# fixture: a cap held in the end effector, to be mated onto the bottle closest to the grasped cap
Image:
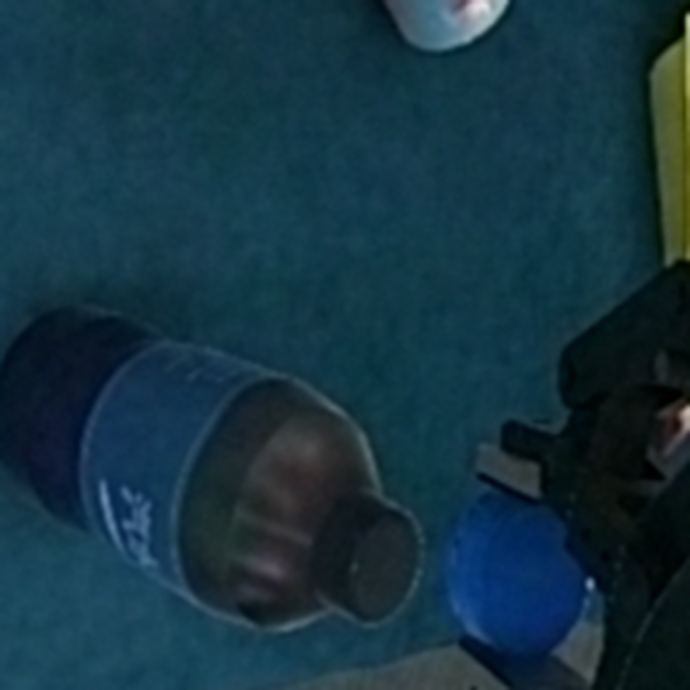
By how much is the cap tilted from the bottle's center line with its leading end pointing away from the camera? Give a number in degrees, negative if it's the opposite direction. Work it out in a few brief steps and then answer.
If it were straight, the cap would be seen about 56° from end-on
It's seen about 31° from end-on
Its rear end leans 56 - 31 = 25° towards the camera, so its leading end points away from the camera
Answer: 25
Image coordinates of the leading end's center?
[510, 563]
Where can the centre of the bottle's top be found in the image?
[388, 570]
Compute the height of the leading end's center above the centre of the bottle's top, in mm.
35.5 mm
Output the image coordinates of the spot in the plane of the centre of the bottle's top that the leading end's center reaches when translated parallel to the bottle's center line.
[404, 507]
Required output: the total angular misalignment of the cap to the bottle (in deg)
26°
